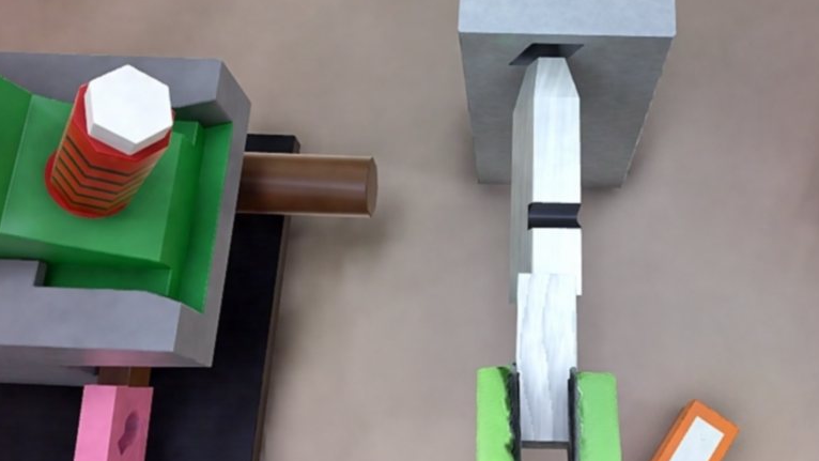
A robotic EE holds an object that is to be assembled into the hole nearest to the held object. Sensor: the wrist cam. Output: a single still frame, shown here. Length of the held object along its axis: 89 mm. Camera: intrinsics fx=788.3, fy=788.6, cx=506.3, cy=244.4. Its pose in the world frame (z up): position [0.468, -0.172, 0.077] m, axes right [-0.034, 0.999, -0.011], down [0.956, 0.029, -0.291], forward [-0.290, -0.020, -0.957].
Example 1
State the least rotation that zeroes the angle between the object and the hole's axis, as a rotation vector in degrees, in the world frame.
[0, 3, -1]
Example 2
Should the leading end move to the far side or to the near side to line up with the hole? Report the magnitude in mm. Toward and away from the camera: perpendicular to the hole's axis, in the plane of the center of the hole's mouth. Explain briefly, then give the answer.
Leading end at (545, 61), hole at (545, 54)
Gap along the axis ≈ 0.9 mm
Pushed straight in, it lands at (545, 58)
Its miss has a component of 3.3 px to the far side
Scale that way ≈ 2.19 px/mm
Offset = 3.3 / 2.19 = 1.5 mm
So: 1.5 mm to the near side
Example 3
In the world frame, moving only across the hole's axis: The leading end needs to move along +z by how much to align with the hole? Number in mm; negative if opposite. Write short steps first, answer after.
Move right ≈ -0.1 mm, along [0.00, 1.00, 0.03]
Move to the far side ≈ -1.5 mm, along [0.00, 0.03, -1.00]
z: -0.1 × 0.03 + -1.5 × -1.0 = 1.5 mm
So: 1.5
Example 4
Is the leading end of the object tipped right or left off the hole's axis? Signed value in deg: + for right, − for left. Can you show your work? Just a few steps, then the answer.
Leading end at (545, 61)
50 mm back along its center line: (544, 260)
If it were straight, that would be at (541, 264)
The difference has a component of 3.3 px right
At about 4.6 px/mm, that's 3.3 / 4.6 = 0.7 mm
Its tail end leans asin(0.7 / 50) = 1° that way, so its leading end points left
So: -1
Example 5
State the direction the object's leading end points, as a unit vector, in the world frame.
[-1.00, -0.01, -0.06]
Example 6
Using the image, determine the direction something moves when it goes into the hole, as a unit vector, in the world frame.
[-1.00, 0.00, 0.00]
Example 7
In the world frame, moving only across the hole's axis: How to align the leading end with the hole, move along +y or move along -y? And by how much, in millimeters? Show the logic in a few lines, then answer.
Move right ≈ -0.1 mm, along [0.00, 1.00, 0.03]
Move to the far side ≈ -1.5 mm, along [0.00, 0.03, -1.00]
y: -0.1 × 1.0 + -1.5 × 0.03 = -0.1 mm
So: 0.1 mm -y
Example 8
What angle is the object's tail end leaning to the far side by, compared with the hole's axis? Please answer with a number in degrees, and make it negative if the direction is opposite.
-3
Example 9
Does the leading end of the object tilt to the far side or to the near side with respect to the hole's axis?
Far side
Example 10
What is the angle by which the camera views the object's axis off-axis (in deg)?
57
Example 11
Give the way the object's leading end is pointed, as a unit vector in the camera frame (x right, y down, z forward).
[0.02, -0.94, 0.34]
